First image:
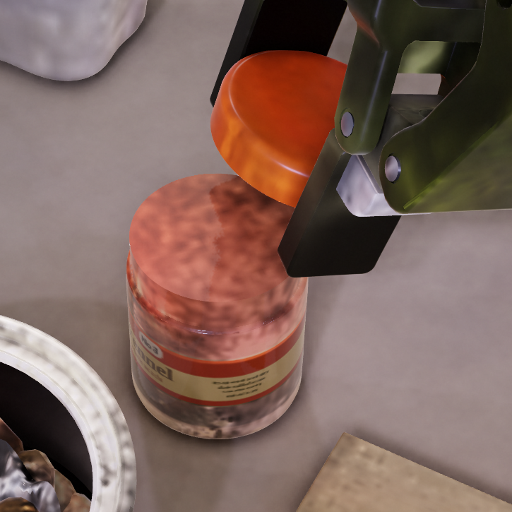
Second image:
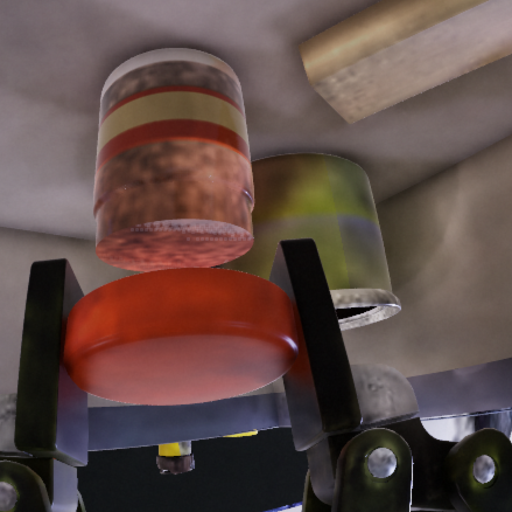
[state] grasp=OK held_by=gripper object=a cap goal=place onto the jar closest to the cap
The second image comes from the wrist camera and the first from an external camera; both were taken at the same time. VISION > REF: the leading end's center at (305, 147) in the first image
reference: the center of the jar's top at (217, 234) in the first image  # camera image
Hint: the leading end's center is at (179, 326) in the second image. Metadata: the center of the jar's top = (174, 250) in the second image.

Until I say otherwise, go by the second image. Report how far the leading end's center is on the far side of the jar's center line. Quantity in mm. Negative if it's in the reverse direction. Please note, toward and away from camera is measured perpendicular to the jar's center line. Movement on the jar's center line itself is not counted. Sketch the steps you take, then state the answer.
The second image: leading end at (179, 326), jar at (174, 250)
The first image: leading end at (305, 147), jar at (217, 234)
Let g be the gap along the axis, d the offset away from the second image's camera, and s the offset to the right in the second image
s ≈ 0.2 mm
In the second image it looks 14.6 mm out along the axis: 0.95 g + 0.32 d = 14.6
In the first image it looks 19.0 mm across the axis (right is positive): -0.95 d + 0.31 s = 19.0
Solving: g = 22.1 mm, d = -19.9 mm
So: -19.9
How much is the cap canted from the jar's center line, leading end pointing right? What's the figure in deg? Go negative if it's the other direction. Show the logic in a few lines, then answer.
Leading end at (179, 326)
10 mm back along its center line: (183, 375)
If it were straight, that would be at (182, 378)
The difference has a component of 0.8 px right
At about 5.42 px/mm, that's 0.8 / 5.42 = 0.1 mm
Its back end leans asin(0.1 / 10) = 1° that way, so its leading end points left
So: -1
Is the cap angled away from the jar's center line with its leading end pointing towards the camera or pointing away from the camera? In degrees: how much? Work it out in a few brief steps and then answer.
If it were straight, the cap would be seen about 81° from end-on
It's seen about 65° from end-on
Its back end leans 81 - 65 = 16° towards the camera, so its leading end points away from the camera
So: Away, 16 deg
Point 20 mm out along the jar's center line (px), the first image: (218, 172)
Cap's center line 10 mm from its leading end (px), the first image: (320, 112)
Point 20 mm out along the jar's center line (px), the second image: (178, 330)
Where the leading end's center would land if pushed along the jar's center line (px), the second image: (173, 219)
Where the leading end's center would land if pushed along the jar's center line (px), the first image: (300, 216)
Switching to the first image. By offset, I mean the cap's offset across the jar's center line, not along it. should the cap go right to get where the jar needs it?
no
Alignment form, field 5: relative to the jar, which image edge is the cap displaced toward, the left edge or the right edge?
Right edge
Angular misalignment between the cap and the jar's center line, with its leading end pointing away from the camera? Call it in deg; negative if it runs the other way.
-5
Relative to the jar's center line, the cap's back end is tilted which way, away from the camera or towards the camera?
Away
